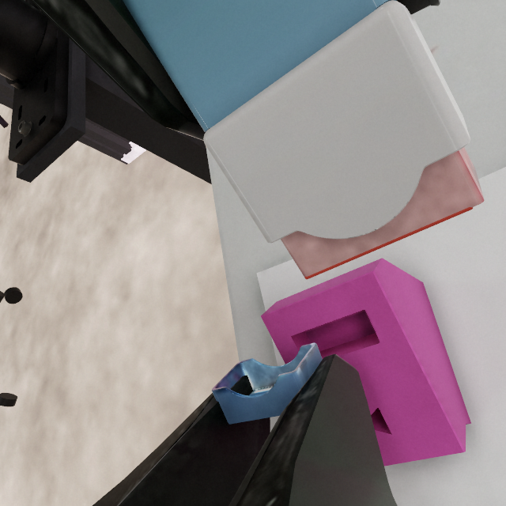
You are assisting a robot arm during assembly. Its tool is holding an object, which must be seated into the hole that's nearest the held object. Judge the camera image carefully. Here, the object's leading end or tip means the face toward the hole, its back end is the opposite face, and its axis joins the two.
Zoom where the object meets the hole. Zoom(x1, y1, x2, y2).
zoom(160, 240, 410, 490)
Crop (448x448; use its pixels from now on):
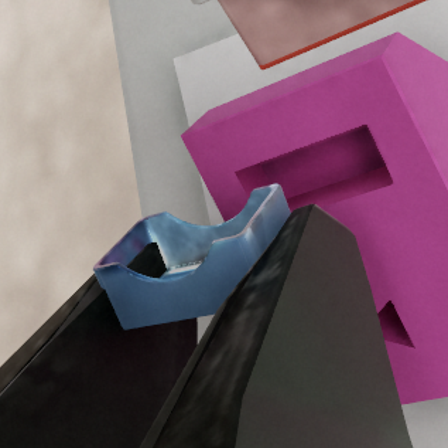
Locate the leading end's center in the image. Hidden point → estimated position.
(221, 229)
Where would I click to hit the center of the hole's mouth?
(311, 177)
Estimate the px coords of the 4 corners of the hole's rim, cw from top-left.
(234, 171), (366, 123), (396, 183), (262, 225)
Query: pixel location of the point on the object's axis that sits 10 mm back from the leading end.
(193, 265)
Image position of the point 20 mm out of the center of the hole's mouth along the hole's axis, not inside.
(274, 236)
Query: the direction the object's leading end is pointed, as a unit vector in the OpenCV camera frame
[0.42, -0.24, 0.88]
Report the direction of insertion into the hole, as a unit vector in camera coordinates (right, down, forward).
[0.42, -0.24, 0.88]
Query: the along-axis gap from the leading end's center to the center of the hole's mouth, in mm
21
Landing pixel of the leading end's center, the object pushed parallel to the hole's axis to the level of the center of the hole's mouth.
(267, 168)
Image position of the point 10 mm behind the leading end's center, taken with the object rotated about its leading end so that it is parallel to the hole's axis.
(193, 265)
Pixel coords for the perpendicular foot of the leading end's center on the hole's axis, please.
(271, 241)
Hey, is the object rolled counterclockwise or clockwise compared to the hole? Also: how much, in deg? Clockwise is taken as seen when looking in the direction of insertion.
4° clockwise
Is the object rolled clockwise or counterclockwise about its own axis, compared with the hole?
Clockwise
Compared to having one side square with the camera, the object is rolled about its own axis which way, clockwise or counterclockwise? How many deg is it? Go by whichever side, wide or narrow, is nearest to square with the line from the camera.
33° clockwise
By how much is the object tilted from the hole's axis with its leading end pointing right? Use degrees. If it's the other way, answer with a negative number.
0
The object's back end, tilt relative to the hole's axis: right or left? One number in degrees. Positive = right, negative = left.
0
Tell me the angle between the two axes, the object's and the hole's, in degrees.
0
